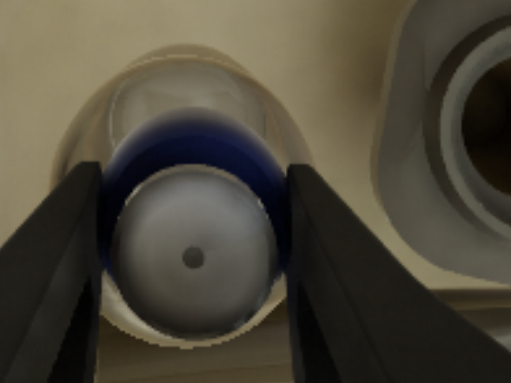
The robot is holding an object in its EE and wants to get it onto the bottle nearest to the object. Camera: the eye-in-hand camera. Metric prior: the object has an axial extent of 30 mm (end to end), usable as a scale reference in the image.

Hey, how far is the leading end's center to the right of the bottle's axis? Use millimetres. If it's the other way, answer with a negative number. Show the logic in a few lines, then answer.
Leading end at x=193, y=198, bottle at x=180, y=270
Gap along the axis ≈ 4.9 mm
Pushed straight on, it lands at x=193, y=191
Its miss has a component of 13.0 px to the right
Scale that way ≈ 6.66 px/mm
Offset = 13.0 / 6.66 = 2.0 mm
=> 2.0

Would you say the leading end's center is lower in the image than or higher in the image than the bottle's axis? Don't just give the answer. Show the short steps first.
Leading end at x=193, y=198, bottle at x=180, y=270
Gap along the axis ≈ 4.9 mm
Pushed straight on, it lands at x=193, y=191
Its miss has a component of 78.9 px toward the top of the picture
Scale that way ≈ 6.78 px/mm
Offset = 78.9 / 6.78 = 11.6 mm
=> Higher
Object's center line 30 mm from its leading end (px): x=193, y=257
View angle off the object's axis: 12 deg
